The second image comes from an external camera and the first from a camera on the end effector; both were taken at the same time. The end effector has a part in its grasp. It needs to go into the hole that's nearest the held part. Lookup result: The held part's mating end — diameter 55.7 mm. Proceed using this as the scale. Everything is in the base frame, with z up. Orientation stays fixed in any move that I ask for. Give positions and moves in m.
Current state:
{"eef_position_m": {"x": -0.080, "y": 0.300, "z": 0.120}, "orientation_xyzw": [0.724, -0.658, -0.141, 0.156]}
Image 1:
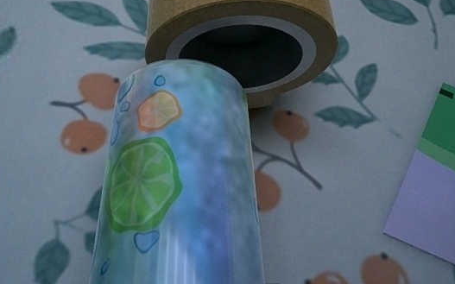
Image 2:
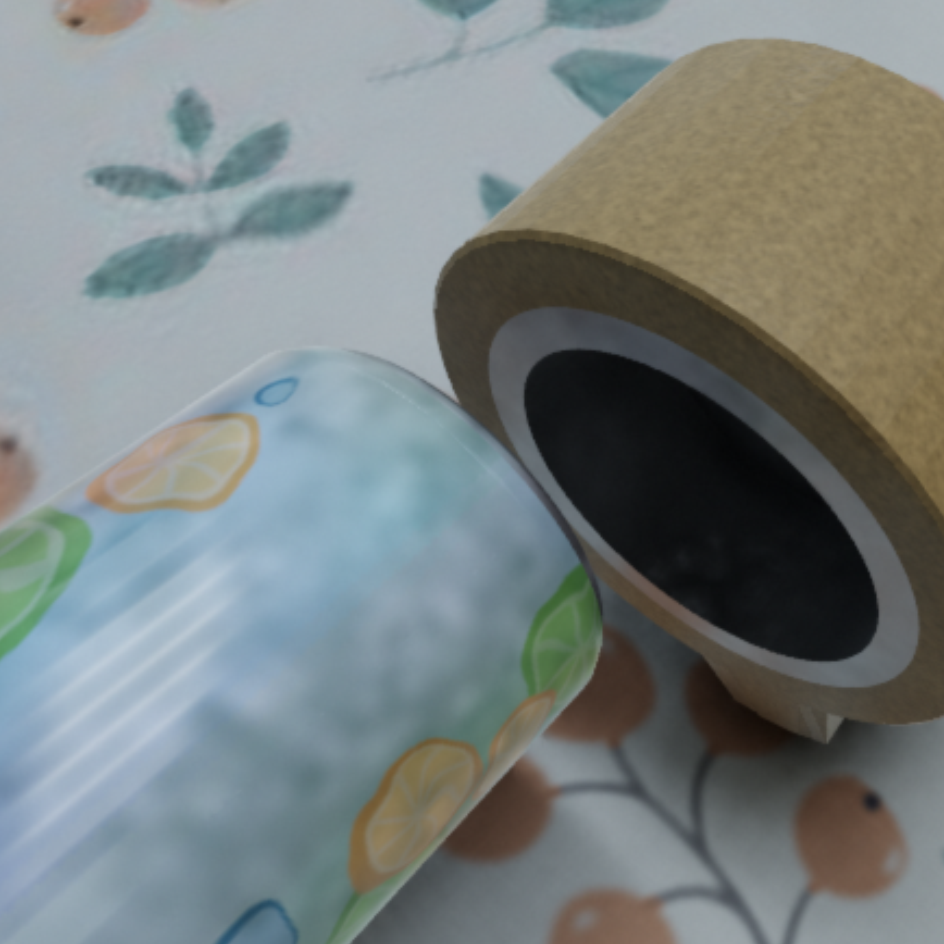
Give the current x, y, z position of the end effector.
{"x": -0.080, "y": 0.300, "z": 0.120}
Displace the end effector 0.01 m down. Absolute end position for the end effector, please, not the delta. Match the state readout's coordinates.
{"x": -0.080, "y": 0.300, "z": 0.110}
